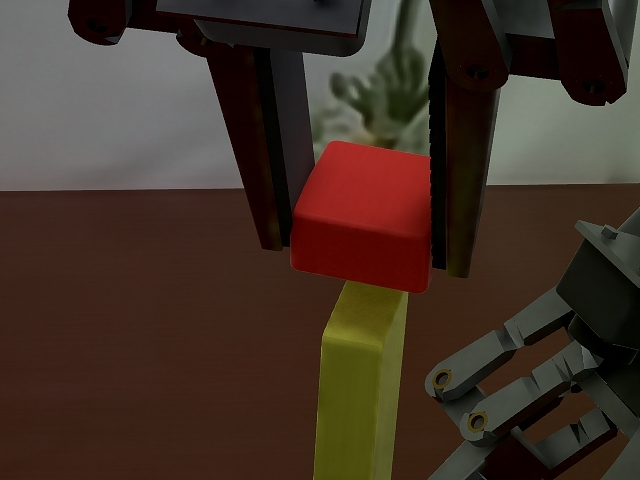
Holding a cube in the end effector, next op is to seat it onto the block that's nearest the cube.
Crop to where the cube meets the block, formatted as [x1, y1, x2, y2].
[230, 140, 520, 430]
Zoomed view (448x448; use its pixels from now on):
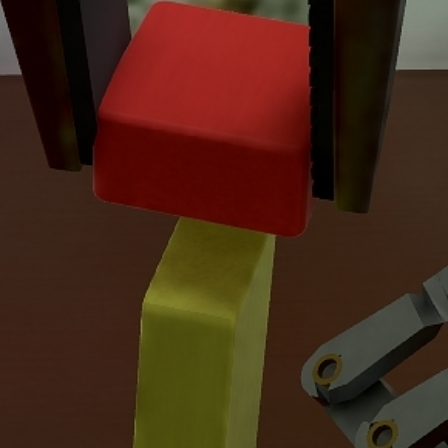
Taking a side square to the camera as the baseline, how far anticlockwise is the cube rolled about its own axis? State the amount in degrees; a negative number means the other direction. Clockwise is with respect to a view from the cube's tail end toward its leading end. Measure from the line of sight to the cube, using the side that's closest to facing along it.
-14
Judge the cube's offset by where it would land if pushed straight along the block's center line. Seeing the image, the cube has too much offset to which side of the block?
The right
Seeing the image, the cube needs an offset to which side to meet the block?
The left
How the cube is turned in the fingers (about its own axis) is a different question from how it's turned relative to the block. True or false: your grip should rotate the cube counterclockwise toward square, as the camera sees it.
True
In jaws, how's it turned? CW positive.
+4°
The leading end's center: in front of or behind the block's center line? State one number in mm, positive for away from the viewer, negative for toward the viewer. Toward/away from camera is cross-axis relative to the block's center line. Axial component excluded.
4.3
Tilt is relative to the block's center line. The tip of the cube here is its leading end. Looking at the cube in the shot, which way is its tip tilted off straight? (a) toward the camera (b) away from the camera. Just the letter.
b
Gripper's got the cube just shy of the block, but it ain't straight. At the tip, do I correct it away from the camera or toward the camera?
Toward
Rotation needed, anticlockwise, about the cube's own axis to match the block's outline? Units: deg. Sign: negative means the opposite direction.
2
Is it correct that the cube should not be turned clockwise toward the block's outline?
Yes
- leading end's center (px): [223, 160]
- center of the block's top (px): [212, 252]
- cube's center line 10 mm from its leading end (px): [225, 101]
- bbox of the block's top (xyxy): [140, 190, 280, 317]
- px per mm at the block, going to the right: 7.2
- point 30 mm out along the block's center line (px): [224, 67]
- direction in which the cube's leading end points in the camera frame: [-0.01, 0.80, 0.59]
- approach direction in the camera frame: [-0.04, 0.84, 0.54]
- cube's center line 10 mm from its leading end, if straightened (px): [227, 98]
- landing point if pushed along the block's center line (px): [218, 235]
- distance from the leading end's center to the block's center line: 4.3 mm
